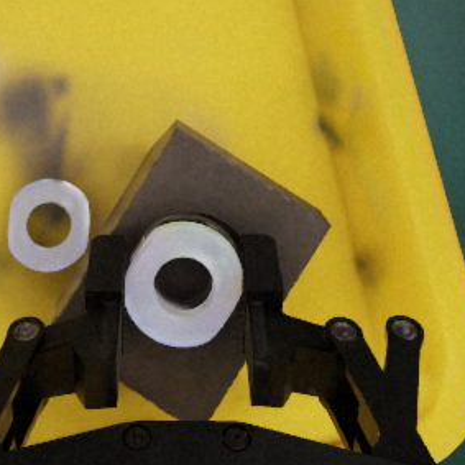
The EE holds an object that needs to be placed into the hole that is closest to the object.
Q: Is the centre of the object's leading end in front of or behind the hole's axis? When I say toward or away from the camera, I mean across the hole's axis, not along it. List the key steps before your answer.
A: Leading end at (182, 270), hole at (191, 275)
Gap along the axis ≈ 8.6 mm
Pushed straight in, it lands at (182, 259)
Its miss has a component of 16.7 px toward the viewer
Scale that way ≈ 4.12 px/mm
Offset = 16.7 / 4.12 = 4.1 mm
Final answer: in front
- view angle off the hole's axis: 18°
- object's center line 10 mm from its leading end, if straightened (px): (183, 285)
